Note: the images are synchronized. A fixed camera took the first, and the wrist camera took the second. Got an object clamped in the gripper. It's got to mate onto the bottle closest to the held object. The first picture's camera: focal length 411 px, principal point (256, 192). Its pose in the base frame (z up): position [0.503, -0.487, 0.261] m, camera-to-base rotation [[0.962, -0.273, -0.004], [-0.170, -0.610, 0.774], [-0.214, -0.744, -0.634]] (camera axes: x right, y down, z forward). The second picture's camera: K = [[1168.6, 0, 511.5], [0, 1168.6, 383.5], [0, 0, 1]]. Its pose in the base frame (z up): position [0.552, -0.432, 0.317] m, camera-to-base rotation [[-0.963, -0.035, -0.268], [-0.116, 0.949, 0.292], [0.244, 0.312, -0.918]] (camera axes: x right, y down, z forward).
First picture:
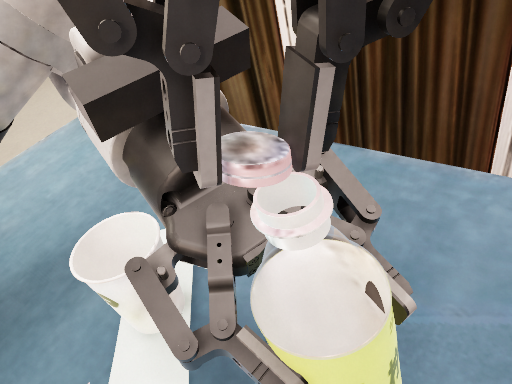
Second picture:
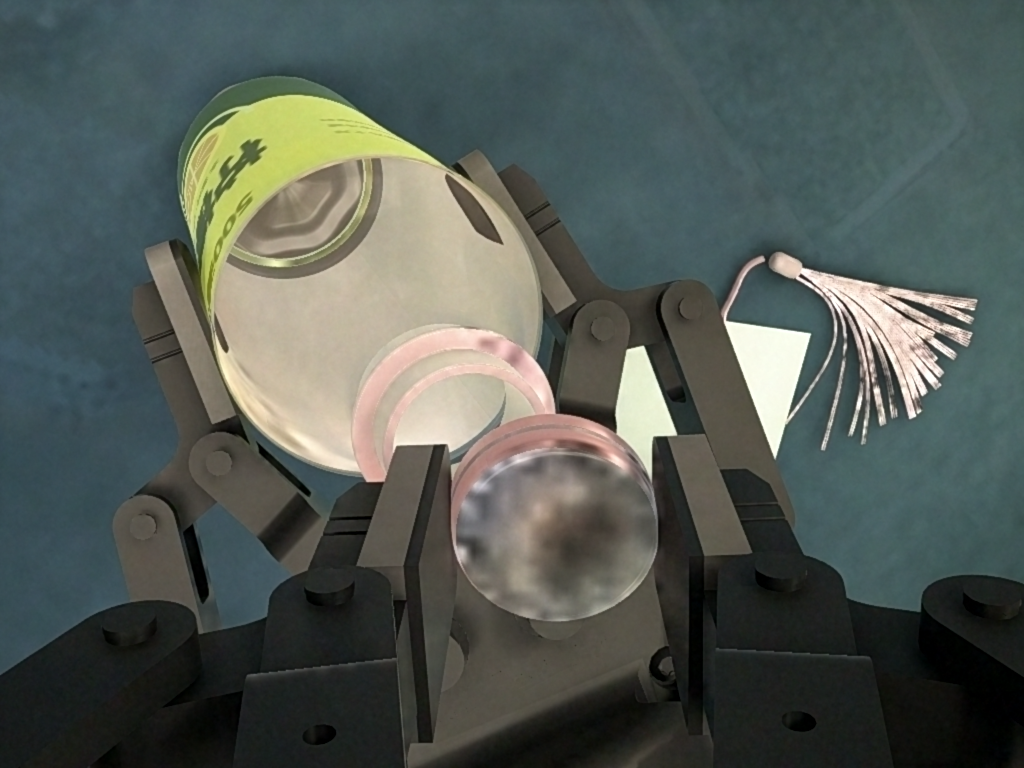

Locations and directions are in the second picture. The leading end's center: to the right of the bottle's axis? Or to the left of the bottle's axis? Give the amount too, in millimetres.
9.1 mm right
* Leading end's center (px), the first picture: (251, 167)
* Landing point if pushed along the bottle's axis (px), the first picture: (258, 193)

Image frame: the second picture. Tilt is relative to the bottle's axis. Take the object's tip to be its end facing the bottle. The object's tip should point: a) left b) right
a

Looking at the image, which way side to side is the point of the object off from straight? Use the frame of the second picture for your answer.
Right
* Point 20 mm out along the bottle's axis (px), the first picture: (276, 147)
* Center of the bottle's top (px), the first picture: (286, 192)
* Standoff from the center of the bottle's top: 12.1 mm
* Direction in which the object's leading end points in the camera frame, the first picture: [-0.02, 0.85, 0.52]
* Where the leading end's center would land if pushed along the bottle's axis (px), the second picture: (528, 472)
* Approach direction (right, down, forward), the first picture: [0.21, 0.74, 0.63]
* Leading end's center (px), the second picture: (551, 505)
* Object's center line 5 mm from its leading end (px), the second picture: (551, 524)
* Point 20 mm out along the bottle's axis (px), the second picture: (501, 501)
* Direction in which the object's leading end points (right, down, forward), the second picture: [0.02, -0.40, 0.92]

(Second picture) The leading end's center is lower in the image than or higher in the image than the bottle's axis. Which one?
Lower

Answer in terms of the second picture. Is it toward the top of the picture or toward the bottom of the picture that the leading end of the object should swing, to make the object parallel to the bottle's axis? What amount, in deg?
5° down

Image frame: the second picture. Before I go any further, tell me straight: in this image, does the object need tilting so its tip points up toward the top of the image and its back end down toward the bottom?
No
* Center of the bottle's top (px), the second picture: (468, 445)

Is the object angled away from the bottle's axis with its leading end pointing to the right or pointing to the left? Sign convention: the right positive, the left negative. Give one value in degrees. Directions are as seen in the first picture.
-14

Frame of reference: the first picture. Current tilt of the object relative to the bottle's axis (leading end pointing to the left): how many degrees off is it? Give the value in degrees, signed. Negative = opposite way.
14

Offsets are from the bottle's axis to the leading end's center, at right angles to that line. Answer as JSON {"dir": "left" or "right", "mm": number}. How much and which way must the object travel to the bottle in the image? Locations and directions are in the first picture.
{"dir": "right", "mm": 9.8}

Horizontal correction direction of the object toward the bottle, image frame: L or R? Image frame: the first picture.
R
